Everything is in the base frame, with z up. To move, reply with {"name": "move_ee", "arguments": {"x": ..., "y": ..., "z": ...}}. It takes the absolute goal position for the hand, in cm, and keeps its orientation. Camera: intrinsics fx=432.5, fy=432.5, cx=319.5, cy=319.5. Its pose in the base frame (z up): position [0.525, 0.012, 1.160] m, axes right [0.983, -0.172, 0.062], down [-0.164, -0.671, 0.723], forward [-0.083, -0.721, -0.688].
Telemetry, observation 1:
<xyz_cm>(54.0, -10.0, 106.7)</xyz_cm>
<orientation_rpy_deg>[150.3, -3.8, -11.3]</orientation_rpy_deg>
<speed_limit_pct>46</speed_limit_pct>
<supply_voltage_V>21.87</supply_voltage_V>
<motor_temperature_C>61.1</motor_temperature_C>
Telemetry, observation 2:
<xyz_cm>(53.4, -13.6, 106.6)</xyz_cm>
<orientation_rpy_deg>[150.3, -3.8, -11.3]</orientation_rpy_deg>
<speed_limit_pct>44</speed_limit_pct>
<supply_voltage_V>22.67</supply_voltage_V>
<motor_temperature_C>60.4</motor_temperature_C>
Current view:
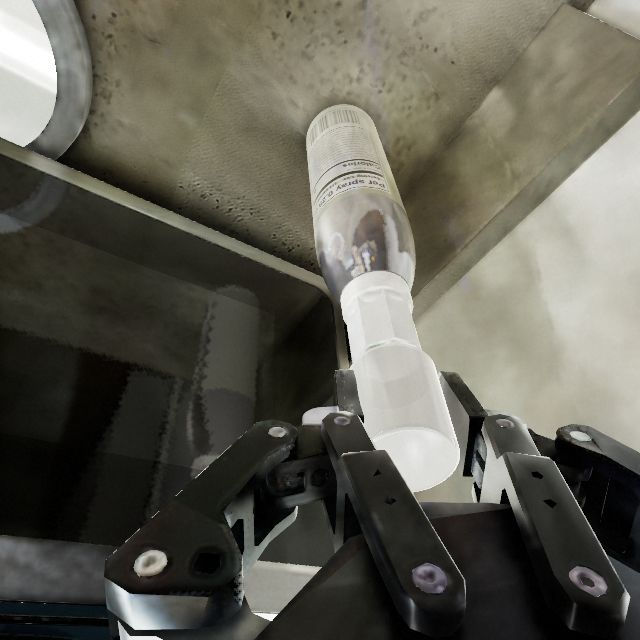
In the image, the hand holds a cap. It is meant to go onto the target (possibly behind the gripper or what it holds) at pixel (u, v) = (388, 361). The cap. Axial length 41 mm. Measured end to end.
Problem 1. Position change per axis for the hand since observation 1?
(-0.6, -3.6, -0.1)
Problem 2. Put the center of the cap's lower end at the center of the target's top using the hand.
{"name": "move_ee", "arguments": {"x": 53.4, "y": -13.4, "z": 105.8}}
